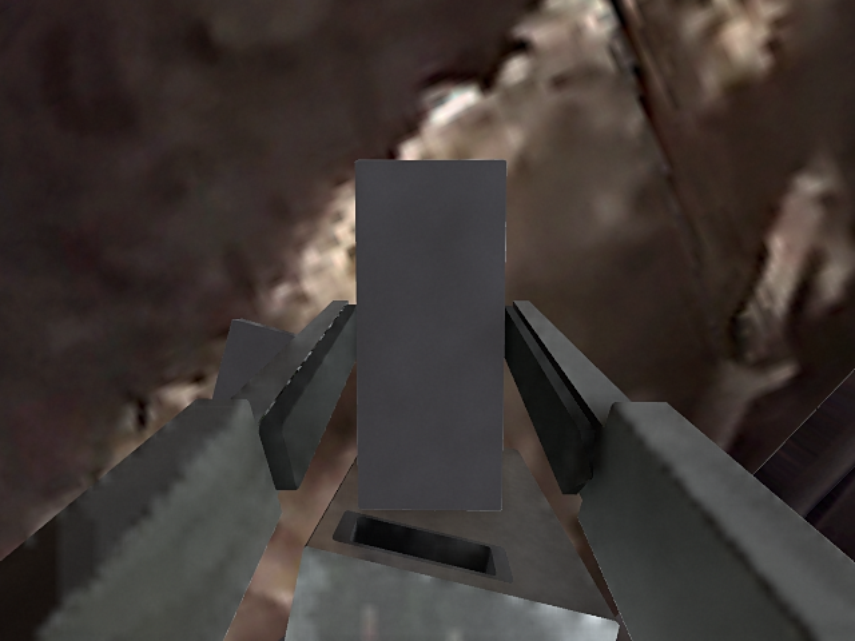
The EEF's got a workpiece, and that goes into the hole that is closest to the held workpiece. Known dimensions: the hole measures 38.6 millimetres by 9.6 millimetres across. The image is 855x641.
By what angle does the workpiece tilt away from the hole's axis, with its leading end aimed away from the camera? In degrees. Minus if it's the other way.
+3
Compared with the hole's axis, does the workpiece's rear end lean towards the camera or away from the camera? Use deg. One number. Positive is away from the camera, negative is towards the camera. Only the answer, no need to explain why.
-3
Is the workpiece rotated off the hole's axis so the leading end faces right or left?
Right
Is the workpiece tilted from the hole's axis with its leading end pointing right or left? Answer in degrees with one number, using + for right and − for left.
+12
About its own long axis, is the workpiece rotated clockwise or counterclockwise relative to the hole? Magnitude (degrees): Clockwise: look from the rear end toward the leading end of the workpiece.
1 degree counterclockwise
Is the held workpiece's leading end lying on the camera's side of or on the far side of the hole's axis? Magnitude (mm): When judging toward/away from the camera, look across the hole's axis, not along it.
1.8 mm to the far side
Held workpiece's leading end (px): [429, 501]
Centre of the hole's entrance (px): [423, 543]
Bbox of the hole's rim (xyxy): [348, 515, 497, 576]
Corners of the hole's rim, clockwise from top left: [358, 515], [490, 546], [497, 576], [348, 540]
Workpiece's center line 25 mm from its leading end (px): [430, 411]
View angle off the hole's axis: 52 degrees
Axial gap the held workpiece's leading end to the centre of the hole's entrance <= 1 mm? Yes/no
No
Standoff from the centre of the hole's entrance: 10.7 mm
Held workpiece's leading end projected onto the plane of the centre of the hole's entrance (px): [421, 538]
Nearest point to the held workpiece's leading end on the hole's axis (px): [431, 505]
